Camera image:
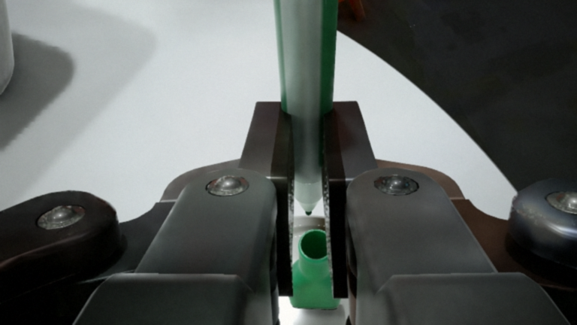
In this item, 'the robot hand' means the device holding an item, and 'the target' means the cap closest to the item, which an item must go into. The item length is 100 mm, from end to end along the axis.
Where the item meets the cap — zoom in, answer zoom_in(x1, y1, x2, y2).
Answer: zoom_in(260, 150, 390, 280)
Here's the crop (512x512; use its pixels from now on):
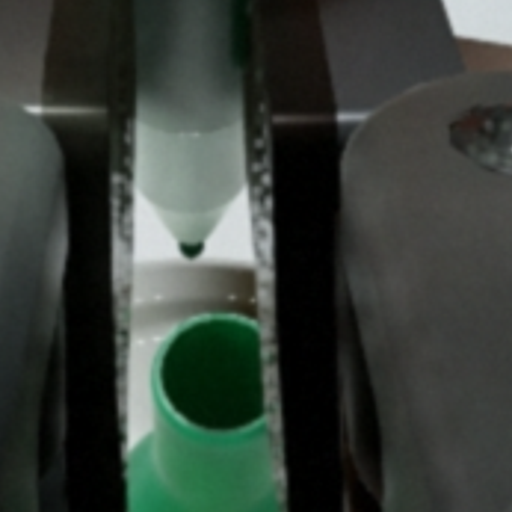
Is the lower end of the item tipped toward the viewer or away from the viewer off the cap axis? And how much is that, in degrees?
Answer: Away, 1°
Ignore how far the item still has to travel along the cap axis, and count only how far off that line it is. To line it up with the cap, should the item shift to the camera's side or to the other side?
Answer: the camera's side
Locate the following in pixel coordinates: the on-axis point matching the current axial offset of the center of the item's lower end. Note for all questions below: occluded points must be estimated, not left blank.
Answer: [223, 286]
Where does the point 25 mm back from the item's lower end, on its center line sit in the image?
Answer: [188, 63]
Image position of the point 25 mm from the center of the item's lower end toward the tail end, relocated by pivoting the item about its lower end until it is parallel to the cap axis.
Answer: [190, 59]
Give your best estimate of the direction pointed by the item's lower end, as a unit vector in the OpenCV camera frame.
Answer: [0.04, 0.57, 0.82]
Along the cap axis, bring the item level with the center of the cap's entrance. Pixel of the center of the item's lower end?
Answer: [191, 348]
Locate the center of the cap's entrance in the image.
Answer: [220, 373]
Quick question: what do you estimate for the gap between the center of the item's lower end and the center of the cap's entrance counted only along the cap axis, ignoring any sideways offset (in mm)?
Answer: 14.1 mm
